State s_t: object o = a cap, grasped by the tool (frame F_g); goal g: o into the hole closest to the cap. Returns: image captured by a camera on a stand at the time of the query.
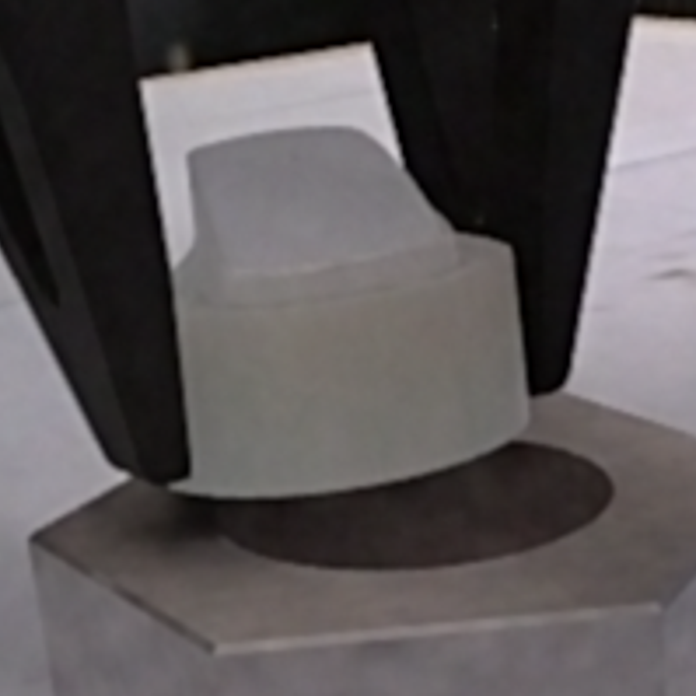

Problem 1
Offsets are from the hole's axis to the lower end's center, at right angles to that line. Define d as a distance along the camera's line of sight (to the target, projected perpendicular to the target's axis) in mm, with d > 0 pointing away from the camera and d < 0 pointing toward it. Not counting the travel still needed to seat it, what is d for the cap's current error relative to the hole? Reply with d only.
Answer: 2.0
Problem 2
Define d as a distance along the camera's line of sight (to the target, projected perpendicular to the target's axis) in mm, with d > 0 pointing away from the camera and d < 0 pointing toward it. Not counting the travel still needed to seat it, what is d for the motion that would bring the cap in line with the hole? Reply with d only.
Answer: -2.0
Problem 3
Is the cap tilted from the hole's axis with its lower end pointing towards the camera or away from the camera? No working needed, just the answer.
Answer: Towards
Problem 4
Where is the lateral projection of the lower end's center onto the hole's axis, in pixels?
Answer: [411, 442]
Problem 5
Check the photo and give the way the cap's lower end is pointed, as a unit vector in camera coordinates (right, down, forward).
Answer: [0.12, 0.92, 0.36]
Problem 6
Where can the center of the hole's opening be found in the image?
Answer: [415, 497]
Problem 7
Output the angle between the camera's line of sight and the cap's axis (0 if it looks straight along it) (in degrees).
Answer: 76°
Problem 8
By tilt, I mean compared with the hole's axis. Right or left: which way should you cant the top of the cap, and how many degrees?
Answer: Right, 4 degrees
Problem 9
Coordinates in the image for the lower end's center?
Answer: [342, 440]
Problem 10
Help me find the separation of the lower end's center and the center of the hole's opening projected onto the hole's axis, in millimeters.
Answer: 4.8 mm
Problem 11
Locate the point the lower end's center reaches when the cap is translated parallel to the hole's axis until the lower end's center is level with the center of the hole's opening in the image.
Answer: [348, 495]
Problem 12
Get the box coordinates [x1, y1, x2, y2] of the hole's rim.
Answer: [215, 435, 612, 571]
